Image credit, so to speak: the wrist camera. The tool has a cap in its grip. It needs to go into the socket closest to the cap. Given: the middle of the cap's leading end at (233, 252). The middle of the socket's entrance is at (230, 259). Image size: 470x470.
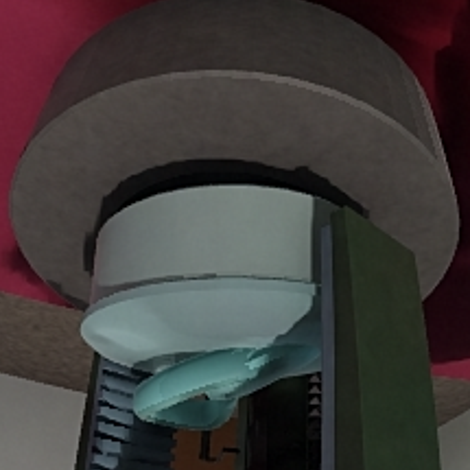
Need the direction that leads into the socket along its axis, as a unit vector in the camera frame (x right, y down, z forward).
[0.06, -0.76, 0.65]
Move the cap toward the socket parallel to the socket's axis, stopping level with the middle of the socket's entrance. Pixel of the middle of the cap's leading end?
(234, 226)
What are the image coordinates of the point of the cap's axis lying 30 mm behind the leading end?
(233, 378)
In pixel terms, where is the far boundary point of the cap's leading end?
(227, 299)
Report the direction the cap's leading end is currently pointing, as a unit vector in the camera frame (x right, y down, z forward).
[0.00, -0.87, 0.48]
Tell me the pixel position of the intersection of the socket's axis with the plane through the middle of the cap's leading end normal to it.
(228, 284)
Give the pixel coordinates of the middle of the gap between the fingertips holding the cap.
(236, 292)
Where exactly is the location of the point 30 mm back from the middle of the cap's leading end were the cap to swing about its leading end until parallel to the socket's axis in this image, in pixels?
(224, 369)
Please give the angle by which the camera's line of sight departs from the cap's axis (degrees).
65°
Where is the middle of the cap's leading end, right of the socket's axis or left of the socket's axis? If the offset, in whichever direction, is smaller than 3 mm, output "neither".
neither
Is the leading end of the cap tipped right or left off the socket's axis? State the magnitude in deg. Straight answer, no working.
Left, 4°
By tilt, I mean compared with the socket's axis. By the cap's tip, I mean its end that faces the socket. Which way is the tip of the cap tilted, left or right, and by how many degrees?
Left, 4 degrees
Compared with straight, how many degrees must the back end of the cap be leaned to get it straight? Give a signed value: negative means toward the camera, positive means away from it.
-11°
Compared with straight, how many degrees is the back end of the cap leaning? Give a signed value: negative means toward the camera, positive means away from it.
+11°
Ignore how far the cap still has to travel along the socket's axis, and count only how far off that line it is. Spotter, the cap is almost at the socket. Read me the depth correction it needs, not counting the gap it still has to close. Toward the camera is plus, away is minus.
-14 mm
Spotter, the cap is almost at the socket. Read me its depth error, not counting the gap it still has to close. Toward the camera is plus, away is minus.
+14 mm
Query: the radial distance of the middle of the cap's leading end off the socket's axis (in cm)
1.4 cm
